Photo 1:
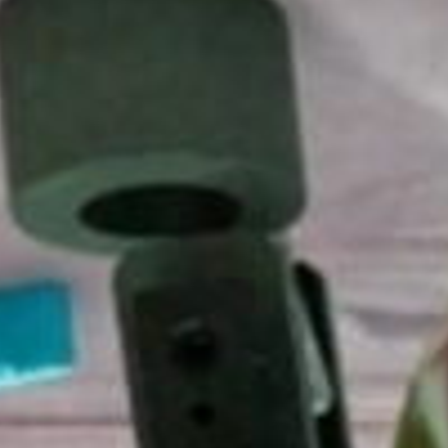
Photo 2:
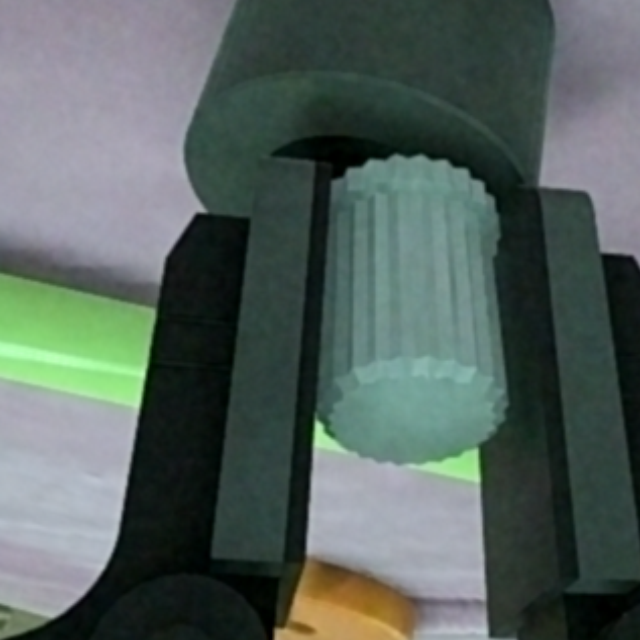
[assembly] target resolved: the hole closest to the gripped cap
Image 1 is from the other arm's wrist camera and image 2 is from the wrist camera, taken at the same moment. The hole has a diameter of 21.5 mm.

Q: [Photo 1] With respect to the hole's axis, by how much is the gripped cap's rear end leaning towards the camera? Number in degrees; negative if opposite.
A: -6

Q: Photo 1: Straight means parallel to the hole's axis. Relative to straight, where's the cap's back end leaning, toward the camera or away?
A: It's leaning away from the camera.

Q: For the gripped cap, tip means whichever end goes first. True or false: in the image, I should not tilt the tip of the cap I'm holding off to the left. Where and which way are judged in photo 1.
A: True

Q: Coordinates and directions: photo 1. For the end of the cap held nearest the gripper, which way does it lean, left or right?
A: right

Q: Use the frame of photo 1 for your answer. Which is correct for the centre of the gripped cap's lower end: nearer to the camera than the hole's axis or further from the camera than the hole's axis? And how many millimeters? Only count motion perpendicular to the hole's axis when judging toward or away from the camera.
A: 3.5 mm further

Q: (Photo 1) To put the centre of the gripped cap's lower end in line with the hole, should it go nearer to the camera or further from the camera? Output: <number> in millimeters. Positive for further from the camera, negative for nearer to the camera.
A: -3.5
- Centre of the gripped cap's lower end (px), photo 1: (222, 257)
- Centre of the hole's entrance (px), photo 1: (162, 212)
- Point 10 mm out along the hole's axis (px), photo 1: (169, 285)
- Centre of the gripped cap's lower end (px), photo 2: (405, 222)
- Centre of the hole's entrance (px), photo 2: (356, 200)
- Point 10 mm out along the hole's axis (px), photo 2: (338, 277)
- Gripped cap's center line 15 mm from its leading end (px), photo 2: (409, 343)
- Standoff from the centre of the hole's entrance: 5.5 mm
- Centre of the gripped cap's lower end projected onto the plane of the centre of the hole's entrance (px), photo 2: (414, 178)
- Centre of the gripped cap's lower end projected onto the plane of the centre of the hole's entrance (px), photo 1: (218, 218)
